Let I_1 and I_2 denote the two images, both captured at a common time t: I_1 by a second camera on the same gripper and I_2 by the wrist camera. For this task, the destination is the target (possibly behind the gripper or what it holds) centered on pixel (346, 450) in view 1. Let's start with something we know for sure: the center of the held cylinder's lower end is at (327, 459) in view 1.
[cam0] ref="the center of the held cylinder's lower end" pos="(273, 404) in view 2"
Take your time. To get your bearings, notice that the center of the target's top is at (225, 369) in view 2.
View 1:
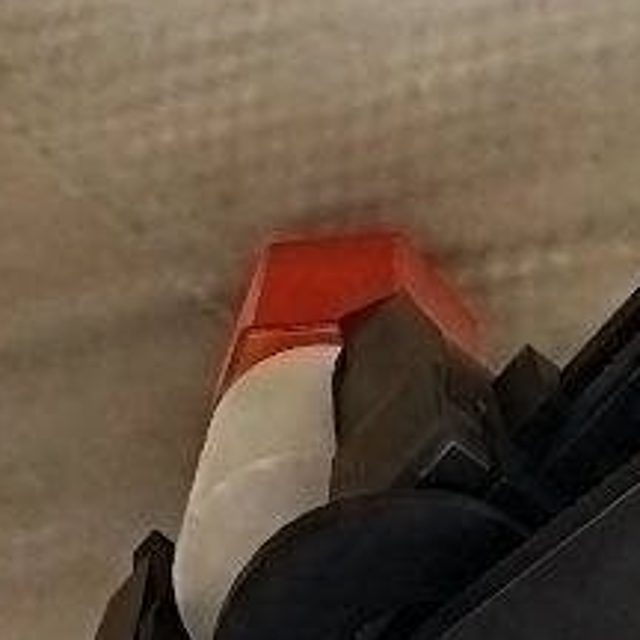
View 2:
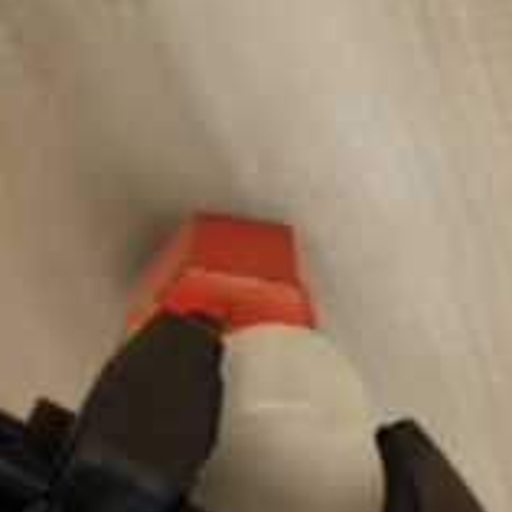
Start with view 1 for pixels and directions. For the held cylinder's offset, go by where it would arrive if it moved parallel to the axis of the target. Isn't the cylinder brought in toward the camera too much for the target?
Yes
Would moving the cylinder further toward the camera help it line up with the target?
No
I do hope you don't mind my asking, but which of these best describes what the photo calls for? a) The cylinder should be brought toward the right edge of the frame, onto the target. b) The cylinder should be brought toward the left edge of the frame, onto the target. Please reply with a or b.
a
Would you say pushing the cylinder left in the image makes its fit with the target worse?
Yes
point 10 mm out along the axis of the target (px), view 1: (344, 483)
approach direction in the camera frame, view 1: [0.13, -0.20, 0.97]
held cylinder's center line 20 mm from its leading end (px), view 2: (277, 462)
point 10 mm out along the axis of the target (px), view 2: (224, 391)
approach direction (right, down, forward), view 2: [-0.09, -0.19, 0.98]
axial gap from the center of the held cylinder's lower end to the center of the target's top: 22 mm
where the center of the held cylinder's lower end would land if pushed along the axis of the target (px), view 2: (270, 353)
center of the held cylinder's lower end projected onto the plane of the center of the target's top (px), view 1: (334, 388)
